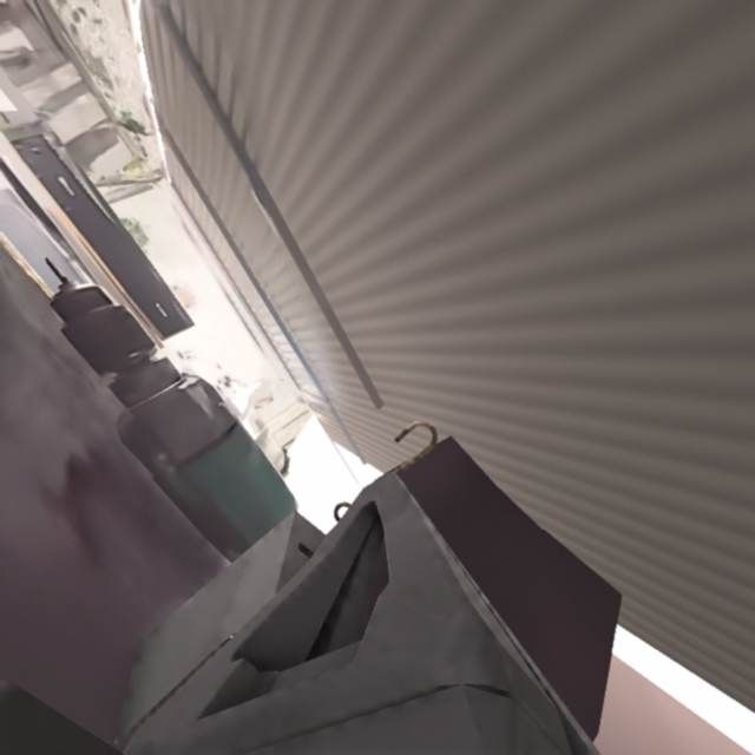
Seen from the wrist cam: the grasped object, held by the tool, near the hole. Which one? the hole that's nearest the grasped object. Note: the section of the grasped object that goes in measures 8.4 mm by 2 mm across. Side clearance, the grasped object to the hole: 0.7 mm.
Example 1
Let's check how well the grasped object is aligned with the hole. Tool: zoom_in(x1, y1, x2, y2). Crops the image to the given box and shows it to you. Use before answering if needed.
zoom_in(250, 460, 370, 580)
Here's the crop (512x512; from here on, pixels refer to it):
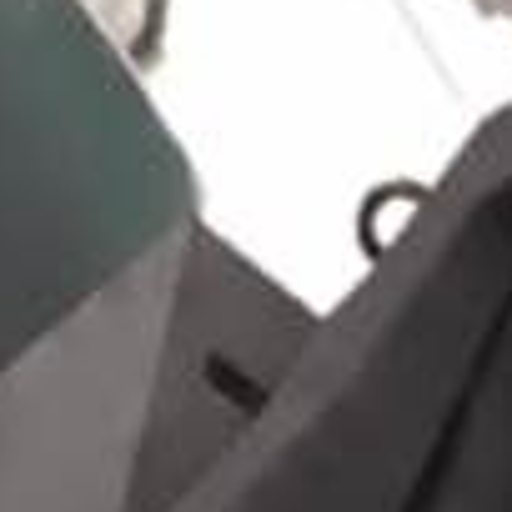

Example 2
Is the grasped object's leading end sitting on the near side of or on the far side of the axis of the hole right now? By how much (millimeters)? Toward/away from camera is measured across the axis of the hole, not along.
far side, 3 mm

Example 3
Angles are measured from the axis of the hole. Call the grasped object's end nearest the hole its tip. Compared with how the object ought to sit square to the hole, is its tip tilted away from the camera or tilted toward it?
Toward it

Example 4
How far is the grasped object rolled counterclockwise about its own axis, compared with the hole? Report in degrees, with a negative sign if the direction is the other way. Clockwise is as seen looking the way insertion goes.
-25
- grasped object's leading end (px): [363, 256]
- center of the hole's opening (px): [247, 393]
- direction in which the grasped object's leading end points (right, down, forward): [-0.78, 0.63, -0.01]
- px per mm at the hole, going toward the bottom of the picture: 12.3
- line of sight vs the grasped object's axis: 69°
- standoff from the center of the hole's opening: 14 mm
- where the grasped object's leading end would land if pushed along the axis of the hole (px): [250, 349]
